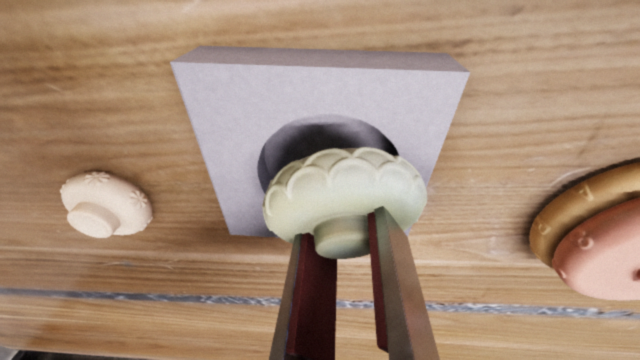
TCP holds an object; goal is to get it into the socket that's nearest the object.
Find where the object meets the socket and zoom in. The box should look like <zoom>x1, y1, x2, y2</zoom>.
<zoom>170, 0, 450, 280</zoom>
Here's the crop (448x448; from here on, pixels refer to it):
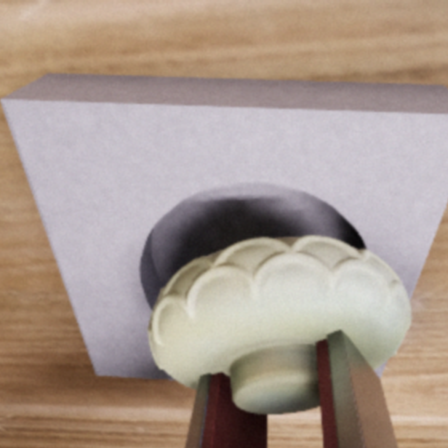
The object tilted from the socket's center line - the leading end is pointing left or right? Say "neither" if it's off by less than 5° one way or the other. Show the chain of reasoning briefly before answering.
Leading end at [273, 305]
20 mm back along its center line: [282, 373]
If it were straight, that would be at [272, 361]
The difference has a component of 10.7 px right
At about 4.09 px/mm, that's 10.7 / 4.09 = 2.6 mm
Its back end leans asin(2.6 / 20) = 7° that way, so its leading end points left
=> left
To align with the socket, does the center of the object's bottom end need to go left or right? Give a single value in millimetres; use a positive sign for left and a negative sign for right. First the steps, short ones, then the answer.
Leading end at [273, 305], socket at [253, 289]
Gap along the axis ≈ 8.9 mm
Pushed straight in, it lands at [273, 285]
Its miss has a component of 20.0 px right
Scale that way ≈ 3.37 px/mm
Offset = 20.0 / 3.37 = 5.9 mm
=> 5.9
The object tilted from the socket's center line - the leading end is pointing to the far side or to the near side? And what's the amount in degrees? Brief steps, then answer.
If it were straight, the object would be seen about 42° from end-on
It's seen about 59° from end-on
Its back end leans 59 - 42 = 17° to the far side, so its leading end points to the near side
=> 17° to the near side
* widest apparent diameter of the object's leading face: 227 px
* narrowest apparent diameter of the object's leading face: 119 px
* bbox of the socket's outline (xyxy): [140, 182, 372, 362]
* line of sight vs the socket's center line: 40°
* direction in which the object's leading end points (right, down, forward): [-0.06, -0.83, 0.55]
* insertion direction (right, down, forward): [0.07, -0.64, 0.76]
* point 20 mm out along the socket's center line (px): [250, 338]
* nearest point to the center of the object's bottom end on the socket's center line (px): [252, 309]
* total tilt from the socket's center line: 18°
